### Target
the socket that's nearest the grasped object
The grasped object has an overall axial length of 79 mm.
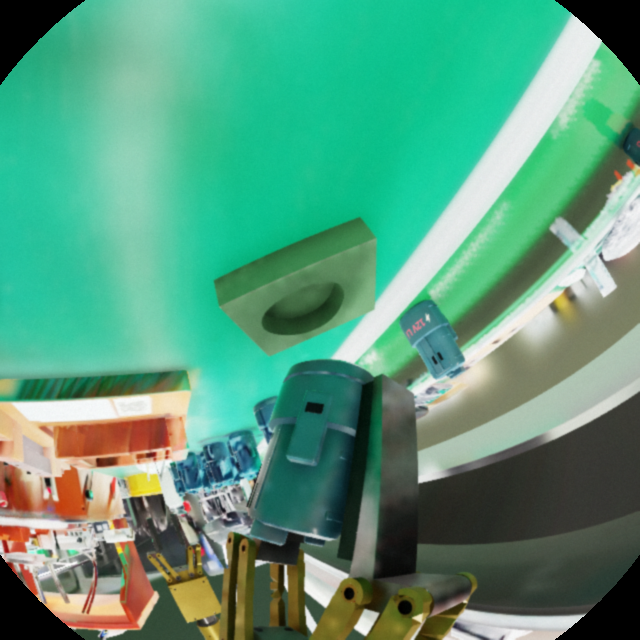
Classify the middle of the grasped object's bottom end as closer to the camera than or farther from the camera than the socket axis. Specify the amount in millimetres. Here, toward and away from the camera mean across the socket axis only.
farther, 2.7 mm
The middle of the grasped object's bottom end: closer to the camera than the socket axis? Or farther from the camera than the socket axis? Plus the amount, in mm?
farther, 2.7 mm
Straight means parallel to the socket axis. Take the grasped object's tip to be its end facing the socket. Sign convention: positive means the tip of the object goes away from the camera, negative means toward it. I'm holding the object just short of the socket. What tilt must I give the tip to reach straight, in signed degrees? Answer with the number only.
-24
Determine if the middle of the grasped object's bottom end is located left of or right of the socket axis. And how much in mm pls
left, 0.9 mm
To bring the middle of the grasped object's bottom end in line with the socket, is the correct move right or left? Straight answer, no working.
right
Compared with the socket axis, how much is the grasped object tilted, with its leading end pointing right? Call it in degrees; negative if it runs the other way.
31
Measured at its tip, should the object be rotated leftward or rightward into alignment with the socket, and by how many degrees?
Leftward, 31°
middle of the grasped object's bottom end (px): (334, 381)
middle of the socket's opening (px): (305, 312)
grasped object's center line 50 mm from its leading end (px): (308, 480)
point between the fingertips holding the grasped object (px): (344, 404)
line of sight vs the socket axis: 60°
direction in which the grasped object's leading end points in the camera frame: [0.23, -0.68, 0.69]
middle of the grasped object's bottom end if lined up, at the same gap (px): (335, 379)
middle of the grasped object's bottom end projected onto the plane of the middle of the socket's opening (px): (305, 315)
